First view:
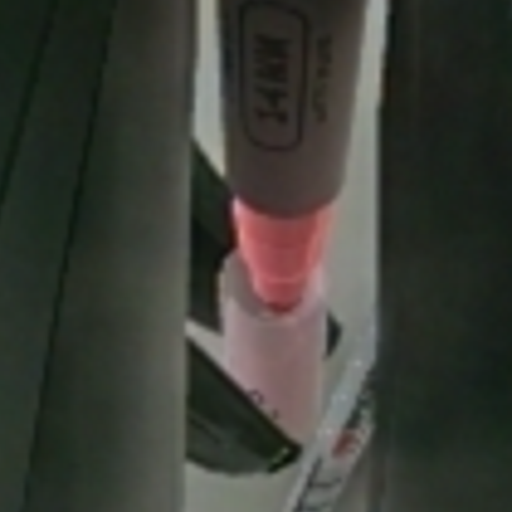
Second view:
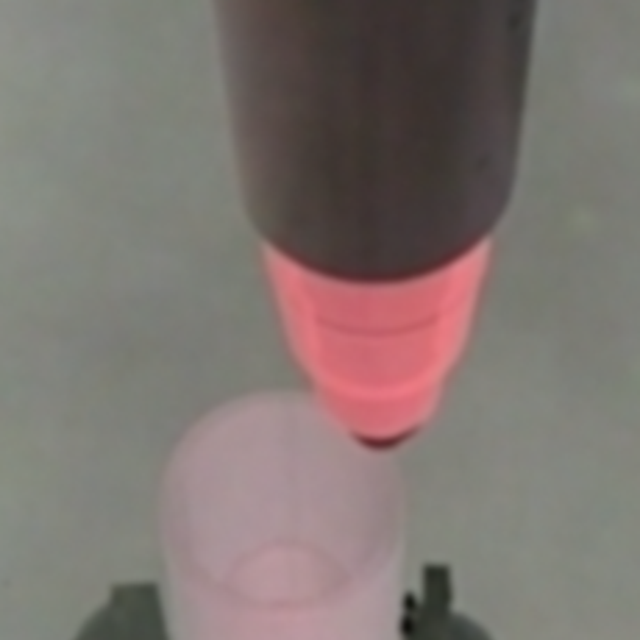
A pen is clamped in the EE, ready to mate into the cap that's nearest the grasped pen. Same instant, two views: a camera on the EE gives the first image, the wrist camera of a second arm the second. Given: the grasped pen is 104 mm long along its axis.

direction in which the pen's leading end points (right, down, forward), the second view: [0.05, 0.47, 0.88]
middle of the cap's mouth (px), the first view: [275, 280]
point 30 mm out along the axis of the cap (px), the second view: [267, 207]
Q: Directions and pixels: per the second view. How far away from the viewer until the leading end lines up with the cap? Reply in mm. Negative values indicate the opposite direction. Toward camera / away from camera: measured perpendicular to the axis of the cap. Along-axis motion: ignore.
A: -2.3
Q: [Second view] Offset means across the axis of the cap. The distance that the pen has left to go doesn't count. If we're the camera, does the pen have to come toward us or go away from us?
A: toward us
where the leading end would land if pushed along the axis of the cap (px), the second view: [383, 459]
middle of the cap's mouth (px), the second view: [282, 500]
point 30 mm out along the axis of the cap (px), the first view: [277, 125]
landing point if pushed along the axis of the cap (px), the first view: [278, 322]
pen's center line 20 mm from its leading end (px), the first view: [282, 210]
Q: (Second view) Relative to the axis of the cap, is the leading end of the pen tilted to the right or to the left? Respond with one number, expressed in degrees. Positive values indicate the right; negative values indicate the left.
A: 1.5
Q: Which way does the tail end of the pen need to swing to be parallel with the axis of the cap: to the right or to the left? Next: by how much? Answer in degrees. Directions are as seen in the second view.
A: right, 1.5°
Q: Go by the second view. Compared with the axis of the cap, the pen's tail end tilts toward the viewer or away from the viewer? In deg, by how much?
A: 0.0°
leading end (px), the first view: [278, 310]
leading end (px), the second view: [384, 433]
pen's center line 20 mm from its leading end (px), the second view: [382, 240]
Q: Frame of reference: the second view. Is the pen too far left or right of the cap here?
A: right
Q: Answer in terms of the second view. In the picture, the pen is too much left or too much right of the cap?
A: Too much right
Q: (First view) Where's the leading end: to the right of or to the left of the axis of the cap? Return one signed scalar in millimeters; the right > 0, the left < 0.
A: 0.5
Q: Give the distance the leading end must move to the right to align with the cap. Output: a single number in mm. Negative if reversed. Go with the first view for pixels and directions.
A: -0.5
